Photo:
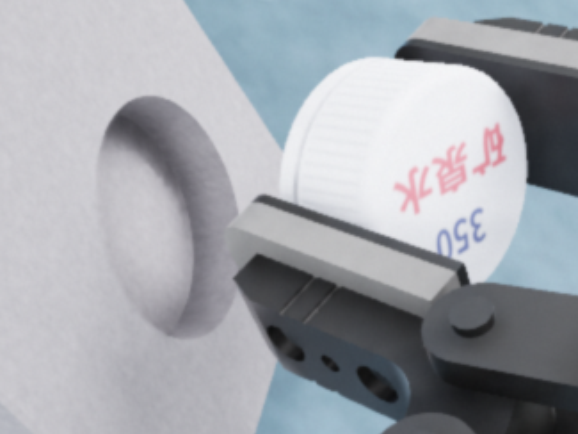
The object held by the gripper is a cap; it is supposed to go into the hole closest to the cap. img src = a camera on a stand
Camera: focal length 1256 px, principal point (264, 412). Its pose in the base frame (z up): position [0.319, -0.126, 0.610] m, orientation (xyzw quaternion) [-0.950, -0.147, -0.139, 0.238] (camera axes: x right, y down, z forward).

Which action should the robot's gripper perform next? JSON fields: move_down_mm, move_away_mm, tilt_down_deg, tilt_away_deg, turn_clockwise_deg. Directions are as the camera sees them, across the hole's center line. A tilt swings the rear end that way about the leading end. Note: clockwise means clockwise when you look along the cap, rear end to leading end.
{"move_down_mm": 0.0, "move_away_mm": 0.3, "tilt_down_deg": -15, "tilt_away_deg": 21, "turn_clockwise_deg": 0}

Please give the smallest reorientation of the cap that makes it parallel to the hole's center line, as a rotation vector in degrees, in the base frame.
[-20, 3, 16]

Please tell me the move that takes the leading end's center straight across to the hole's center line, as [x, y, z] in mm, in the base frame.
[0.2, 0.2, -0.1]

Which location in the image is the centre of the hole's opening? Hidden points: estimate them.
(174, 218)

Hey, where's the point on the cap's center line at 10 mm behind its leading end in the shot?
(416, 185)

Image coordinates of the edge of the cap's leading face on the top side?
(363, 58)

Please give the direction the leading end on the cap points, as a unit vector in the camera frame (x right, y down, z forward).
[-0.64, -0.25, 0.72]

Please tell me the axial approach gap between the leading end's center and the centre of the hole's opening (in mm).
34.2

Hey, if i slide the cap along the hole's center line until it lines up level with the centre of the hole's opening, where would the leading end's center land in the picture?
(173, 218)
